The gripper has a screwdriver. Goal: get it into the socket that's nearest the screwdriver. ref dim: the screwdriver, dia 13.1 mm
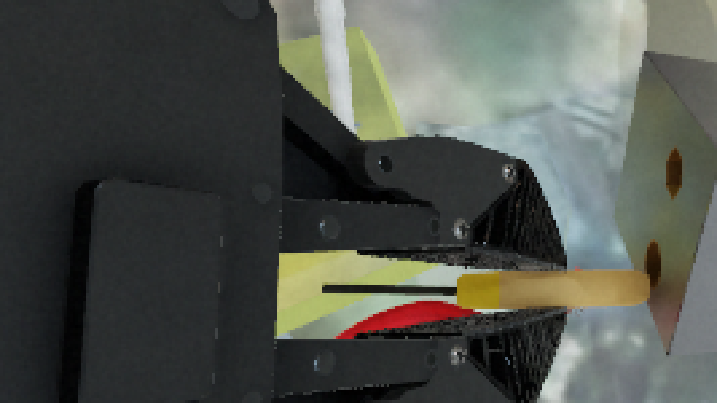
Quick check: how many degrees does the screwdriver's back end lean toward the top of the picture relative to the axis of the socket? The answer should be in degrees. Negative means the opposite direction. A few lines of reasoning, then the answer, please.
Leading end at (645, 287)
50 mm back along its center line: (497, 290)
If it were straight, that would be at (497, 292)
The difference has a component of 2.0 px toward the top of the picture
At about 3.07 px/mm, that's 2.0 / 3.07 = 0.7 mm
Its back end leans asin(0.7 / 50) = 1° that way, so its leading end points toward the bottom of the picture
Answer: 1
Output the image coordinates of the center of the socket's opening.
(652, 264)
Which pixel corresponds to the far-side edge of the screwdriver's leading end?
(641, 287)
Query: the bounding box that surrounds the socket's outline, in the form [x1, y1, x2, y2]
[645, 241, 660, 288]
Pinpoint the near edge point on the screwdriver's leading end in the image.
(650, 287)
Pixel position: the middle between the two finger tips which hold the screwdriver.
(553, 289)
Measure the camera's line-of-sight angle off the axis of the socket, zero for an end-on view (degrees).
72
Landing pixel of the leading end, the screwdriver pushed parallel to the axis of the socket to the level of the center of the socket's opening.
(651, 287)
